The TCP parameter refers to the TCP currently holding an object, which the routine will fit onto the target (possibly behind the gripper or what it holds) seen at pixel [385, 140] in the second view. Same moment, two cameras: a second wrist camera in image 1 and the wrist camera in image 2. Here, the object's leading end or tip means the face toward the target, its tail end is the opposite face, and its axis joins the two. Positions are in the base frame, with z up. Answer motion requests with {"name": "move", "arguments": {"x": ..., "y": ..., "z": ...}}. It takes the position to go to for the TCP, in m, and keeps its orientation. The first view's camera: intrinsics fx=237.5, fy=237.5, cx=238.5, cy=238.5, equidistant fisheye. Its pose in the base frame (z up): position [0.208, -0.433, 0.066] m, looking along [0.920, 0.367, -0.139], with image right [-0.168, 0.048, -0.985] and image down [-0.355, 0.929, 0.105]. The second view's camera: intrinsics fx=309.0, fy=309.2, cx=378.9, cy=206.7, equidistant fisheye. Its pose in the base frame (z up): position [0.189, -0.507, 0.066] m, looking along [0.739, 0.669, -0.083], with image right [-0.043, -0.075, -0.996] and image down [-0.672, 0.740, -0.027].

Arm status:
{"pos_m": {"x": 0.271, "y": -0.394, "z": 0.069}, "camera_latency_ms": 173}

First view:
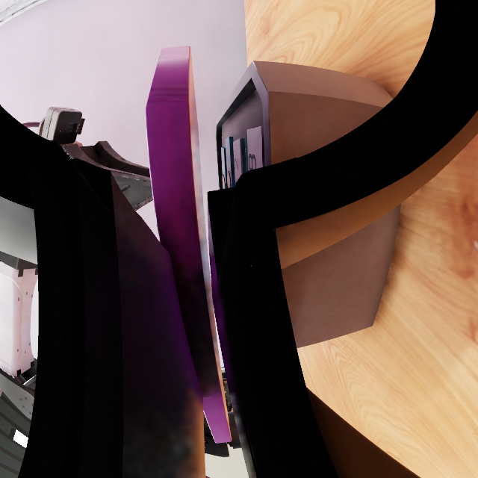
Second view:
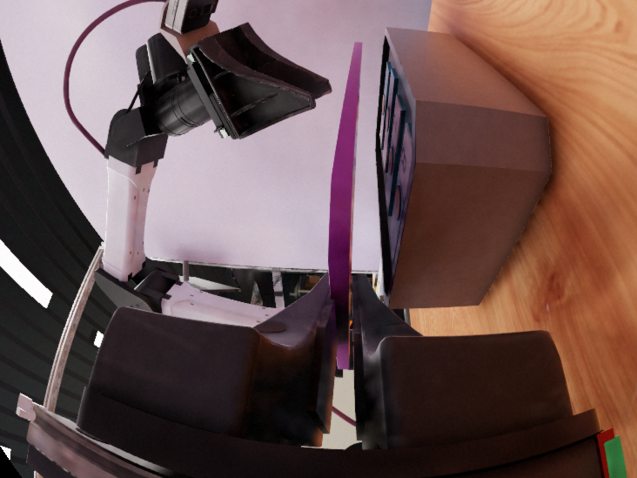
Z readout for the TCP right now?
0.069

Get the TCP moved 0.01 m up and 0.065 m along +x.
{"name": "move", "arguments": {"x": 0.336, "y": -0.394, "z": 0.079}}
